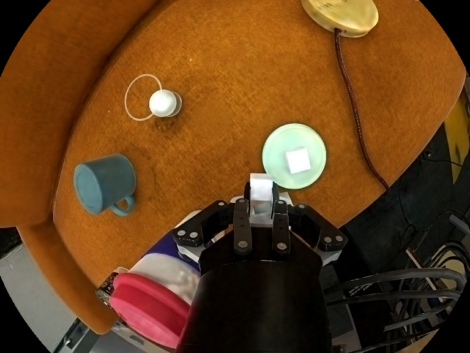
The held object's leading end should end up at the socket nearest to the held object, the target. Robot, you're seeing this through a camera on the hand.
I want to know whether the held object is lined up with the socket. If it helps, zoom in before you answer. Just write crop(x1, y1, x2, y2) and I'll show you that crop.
crop(210, 140, 310, 240)
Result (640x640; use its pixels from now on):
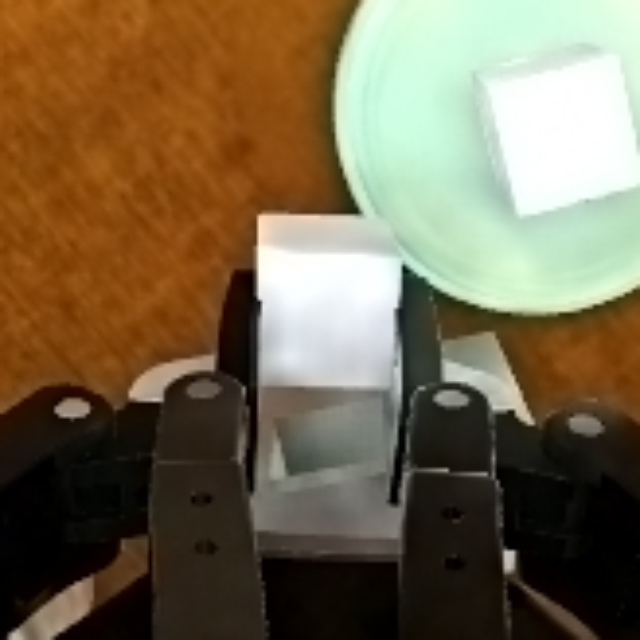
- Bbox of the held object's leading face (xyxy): [253, 333, 392, 390]
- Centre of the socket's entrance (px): (337, 435)
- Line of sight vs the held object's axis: 66°
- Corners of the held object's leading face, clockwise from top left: (253, 333), (378, 336), (392, 390), (253, 386)

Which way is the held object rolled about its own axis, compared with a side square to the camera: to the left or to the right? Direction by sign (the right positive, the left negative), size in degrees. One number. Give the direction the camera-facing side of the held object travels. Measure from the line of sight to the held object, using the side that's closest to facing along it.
+4
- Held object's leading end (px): (319, 360)

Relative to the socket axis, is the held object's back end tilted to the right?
Yes

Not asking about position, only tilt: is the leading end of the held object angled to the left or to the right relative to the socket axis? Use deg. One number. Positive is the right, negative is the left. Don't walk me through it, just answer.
-15
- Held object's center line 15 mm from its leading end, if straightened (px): (302, 284)
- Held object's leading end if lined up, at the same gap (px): (320, 359)
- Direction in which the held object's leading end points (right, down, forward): [-0.01, 0.95, 0.30]
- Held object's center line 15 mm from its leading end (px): (324, 283)
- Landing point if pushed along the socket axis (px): (336, 435)

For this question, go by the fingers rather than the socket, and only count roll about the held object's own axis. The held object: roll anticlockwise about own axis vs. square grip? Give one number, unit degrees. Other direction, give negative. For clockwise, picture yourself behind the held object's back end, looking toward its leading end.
+2
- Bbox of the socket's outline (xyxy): [270, 393, 409, 479]
